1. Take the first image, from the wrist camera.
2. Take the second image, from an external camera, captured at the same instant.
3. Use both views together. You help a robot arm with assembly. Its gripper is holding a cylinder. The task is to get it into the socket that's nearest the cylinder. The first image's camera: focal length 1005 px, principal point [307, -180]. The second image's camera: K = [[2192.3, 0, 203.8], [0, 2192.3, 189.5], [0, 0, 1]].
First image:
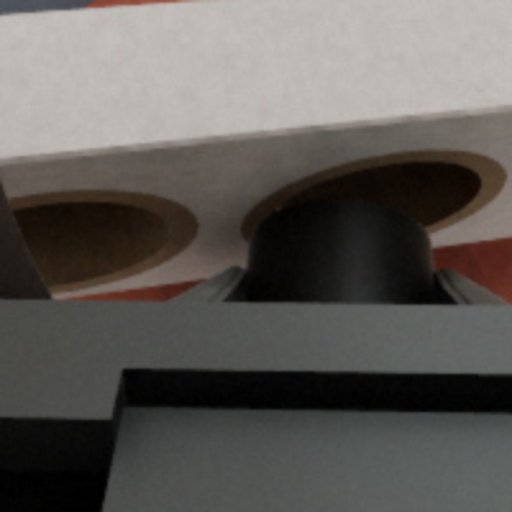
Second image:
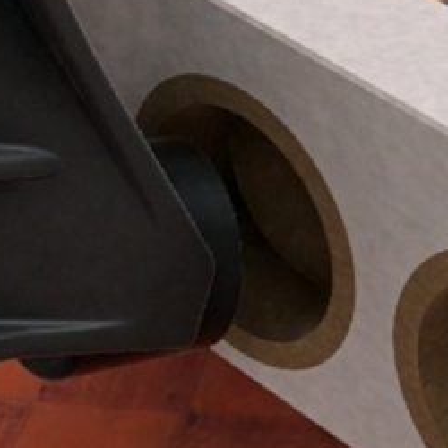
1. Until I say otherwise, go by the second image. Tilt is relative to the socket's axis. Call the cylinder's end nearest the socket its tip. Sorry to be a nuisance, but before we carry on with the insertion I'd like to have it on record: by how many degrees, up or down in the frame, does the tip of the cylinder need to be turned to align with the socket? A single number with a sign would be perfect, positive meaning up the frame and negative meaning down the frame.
+16°

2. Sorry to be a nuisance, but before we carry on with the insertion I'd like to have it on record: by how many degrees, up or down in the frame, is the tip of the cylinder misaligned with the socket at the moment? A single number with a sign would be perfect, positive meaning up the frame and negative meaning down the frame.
-16°

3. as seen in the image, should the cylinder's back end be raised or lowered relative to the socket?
it should be lowered.

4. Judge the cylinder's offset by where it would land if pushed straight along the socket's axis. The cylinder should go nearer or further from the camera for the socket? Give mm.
Nearer, 7 mm.
